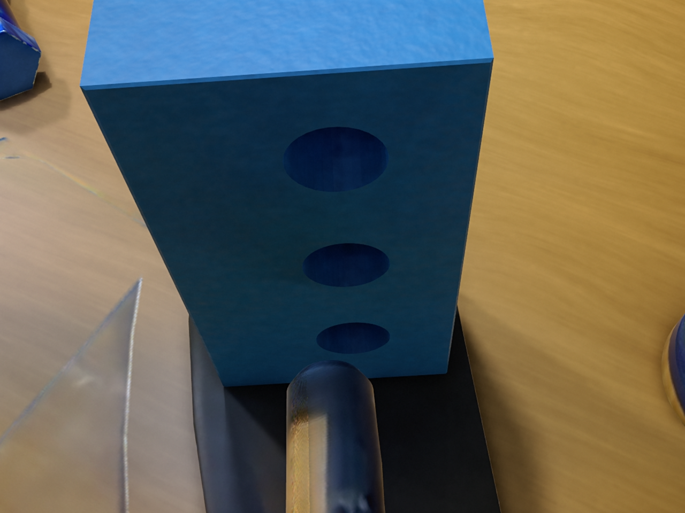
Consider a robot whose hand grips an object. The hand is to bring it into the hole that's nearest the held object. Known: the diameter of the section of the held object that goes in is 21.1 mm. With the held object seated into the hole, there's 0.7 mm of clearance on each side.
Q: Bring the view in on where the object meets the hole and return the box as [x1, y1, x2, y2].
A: [120, 133, 500, 513]
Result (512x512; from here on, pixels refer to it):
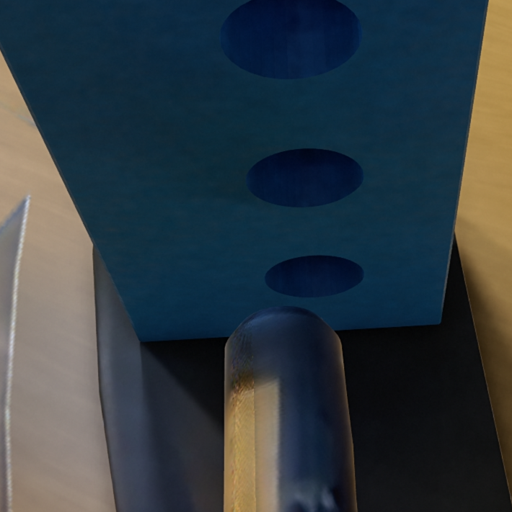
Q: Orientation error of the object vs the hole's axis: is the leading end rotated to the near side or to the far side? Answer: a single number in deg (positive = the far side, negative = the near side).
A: +16
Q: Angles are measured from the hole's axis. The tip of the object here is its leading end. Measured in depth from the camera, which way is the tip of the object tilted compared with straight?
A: Away from the camera
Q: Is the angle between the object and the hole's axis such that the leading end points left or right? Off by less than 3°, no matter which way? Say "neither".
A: neither
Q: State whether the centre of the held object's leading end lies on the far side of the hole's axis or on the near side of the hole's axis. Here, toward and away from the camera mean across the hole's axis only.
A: far side
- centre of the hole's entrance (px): (304, 179)
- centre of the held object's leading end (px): (282, 333)
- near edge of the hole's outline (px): (304, 148)
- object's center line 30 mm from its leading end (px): (288, 482)
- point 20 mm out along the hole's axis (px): (309, 274)
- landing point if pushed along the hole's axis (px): (277, 188)
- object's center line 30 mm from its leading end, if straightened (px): (288, 502)
